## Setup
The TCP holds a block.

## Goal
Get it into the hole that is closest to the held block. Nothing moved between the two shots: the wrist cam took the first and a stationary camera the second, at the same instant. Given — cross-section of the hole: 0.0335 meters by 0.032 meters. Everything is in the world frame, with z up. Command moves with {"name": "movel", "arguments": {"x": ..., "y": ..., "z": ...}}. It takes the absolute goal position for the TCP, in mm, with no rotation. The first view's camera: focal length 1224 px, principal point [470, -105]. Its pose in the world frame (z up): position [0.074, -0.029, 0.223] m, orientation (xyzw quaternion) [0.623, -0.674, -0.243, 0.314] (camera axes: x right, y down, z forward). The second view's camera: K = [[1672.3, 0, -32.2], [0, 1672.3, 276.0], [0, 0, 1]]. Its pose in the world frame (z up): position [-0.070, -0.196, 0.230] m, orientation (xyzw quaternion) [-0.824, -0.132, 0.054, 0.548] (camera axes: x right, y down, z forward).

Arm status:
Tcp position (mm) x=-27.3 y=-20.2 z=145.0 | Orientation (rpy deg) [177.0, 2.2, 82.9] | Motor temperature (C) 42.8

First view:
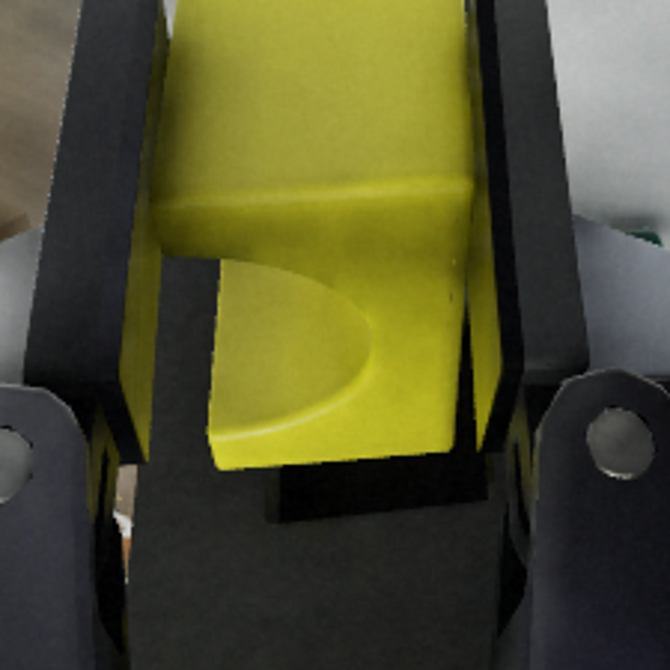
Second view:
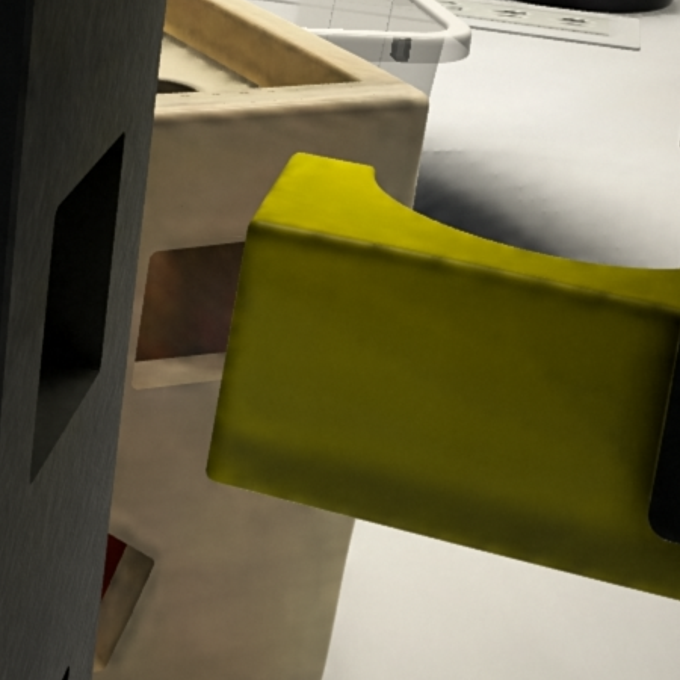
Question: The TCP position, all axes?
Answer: x=-27.3 y=-20.2 z=145.0
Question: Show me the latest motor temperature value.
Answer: 42.8 C
